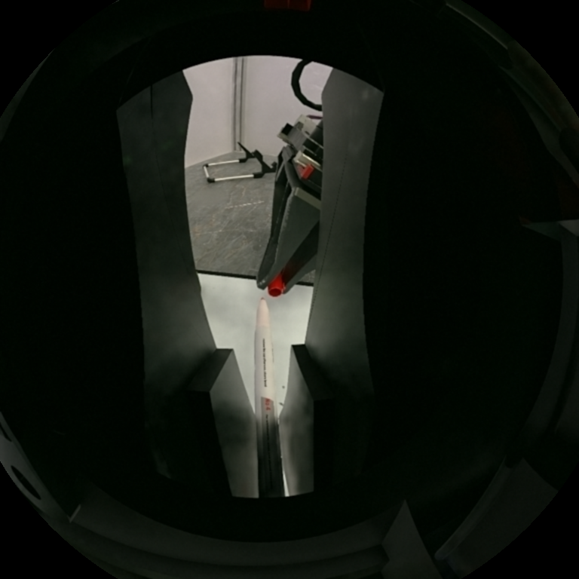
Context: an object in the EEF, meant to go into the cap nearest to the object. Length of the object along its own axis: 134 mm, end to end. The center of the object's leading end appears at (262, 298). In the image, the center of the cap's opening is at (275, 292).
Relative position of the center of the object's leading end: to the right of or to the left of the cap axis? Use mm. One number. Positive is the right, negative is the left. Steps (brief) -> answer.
Leading end at (262, 298), cap at (275, 292)
Gap along the axis ≈ 7.3 mm
Pushed straight in, it lands at (262, 290)
Its miss has a component of 12.6 px to the left
Scale that way ≈ 1.39 px/mm
Offset = 12.6 / 1.39 = 9.1 mm
=> -9.1
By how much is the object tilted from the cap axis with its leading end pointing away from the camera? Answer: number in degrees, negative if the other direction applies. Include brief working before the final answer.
Leading end at (262, 298)
50 mm back along its center line: (263, 355)
If it were straight, that would be at (264, 364)
The difference has a component of 7.7 px nearer to the camera
At about 0.8 px/mm, that's 7.7 / 0.8 = 9.6 mm
Its tail end leans asin(9.6 / 50) = 11° that way, so its leading end points further from the camera
=> 11
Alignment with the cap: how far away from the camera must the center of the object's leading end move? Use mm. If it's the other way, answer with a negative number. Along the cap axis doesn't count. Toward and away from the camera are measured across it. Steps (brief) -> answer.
Leading end at (262, 298), cap at (275, 292)
Gap along the axis ≈ 7.3 mm
Pushed straight in, it lands at (262, 290)
Its miss has a component of 2.6 px nearer to the camera
Scale that way ≈ 0.95 px/mm
Offset = 2.6 / 0.95 = 2.7 mm
=> 2.7
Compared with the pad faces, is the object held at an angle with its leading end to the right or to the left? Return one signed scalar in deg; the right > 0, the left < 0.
1
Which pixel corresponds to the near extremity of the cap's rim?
(275, 288)
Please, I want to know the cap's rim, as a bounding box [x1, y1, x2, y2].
[269, 288, 281, 296]
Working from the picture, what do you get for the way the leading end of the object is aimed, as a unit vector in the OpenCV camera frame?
[-0.10, -0.58, 0.81]
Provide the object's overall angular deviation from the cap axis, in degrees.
11°
